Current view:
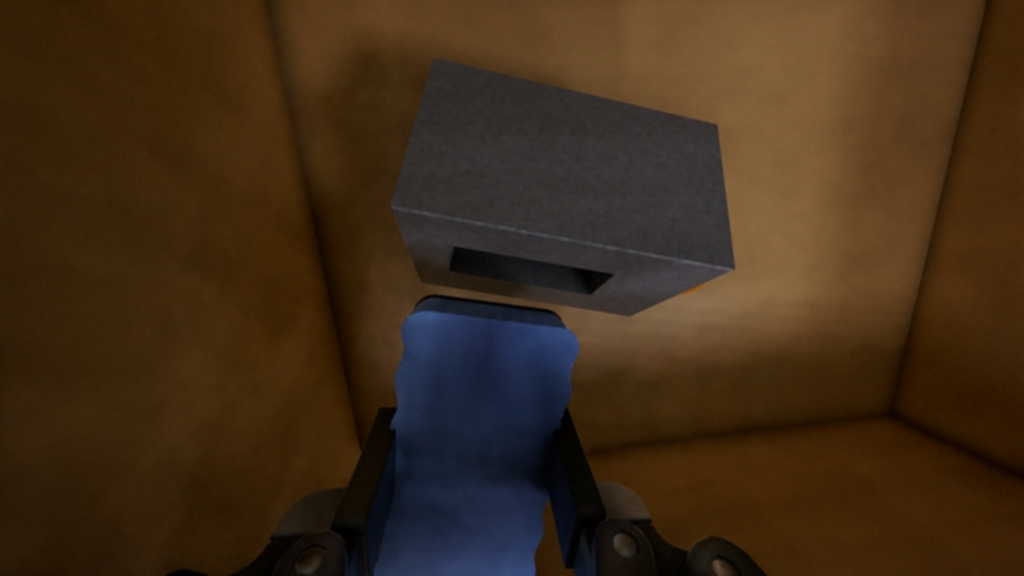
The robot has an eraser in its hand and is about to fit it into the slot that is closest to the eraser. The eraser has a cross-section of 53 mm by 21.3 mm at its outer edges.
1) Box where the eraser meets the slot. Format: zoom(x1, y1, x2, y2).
zoom(180, 6, 750, 576)
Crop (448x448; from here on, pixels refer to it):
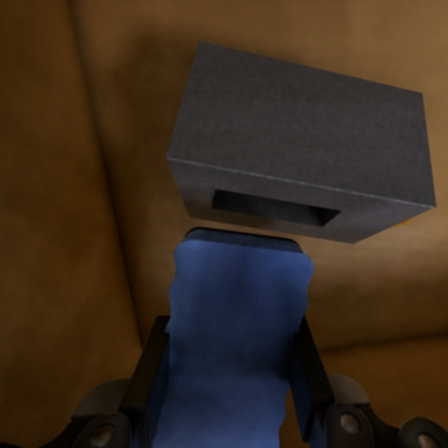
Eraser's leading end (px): (247, 237)
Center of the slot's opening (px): (272, 209)
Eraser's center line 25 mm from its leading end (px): (238, 296)
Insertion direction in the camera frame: [0.12, -0.94, 0.33]
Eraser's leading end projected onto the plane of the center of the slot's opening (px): (252, 204)
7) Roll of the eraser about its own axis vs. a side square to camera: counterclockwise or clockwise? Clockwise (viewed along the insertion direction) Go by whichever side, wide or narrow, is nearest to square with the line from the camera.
Clockwise
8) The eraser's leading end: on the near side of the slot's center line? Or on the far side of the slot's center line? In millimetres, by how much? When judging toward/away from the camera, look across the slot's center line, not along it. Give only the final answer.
Near side, 3.4 mm
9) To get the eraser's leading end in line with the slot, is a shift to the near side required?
No
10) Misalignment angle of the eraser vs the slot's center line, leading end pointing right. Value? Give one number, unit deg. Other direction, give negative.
1.8
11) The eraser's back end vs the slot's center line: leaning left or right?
Left
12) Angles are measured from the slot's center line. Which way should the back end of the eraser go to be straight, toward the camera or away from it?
Toward the camera, by 27.7°.
